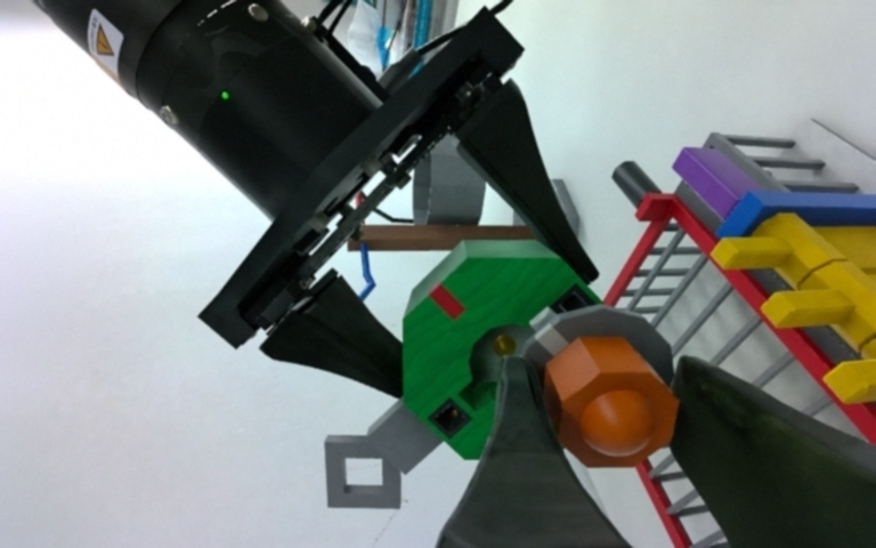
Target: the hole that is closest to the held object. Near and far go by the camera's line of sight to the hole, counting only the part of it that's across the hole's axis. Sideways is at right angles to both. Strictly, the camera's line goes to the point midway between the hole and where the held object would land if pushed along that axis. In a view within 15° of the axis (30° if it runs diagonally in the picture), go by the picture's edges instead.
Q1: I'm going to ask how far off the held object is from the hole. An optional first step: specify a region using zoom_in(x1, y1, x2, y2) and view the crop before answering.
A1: zoom_in(410, 128, 830, 548)
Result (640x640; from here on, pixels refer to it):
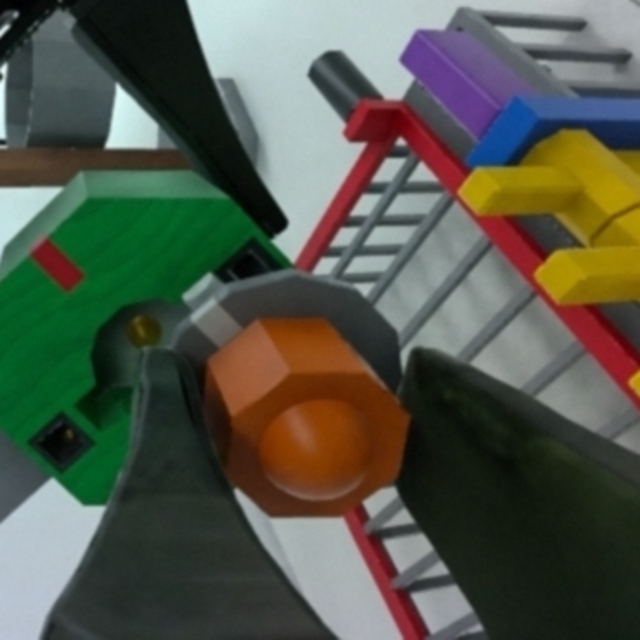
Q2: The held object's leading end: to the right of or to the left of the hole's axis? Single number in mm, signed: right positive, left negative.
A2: 19.0
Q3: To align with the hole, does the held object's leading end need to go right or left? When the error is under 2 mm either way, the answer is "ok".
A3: left
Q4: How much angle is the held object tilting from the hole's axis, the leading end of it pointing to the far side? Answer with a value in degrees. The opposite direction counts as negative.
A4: -8.0
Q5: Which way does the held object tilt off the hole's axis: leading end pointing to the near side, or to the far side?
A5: near side
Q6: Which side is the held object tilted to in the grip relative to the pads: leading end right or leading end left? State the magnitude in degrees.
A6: right, 1.0 degrees
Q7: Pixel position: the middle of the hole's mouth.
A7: (153, 359)
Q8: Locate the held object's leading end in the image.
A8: (255, 340)
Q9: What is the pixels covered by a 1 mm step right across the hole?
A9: 5.0
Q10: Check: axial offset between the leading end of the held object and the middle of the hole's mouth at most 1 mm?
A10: no
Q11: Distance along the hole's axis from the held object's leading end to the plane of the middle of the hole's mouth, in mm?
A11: 7.0 mm
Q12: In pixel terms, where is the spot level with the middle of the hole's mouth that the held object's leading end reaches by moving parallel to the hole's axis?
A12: (245, 328)
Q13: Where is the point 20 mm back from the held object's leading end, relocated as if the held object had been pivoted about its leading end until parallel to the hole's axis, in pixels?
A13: (289, 385)
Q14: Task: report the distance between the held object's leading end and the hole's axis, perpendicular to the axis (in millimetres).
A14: 19.3 mm
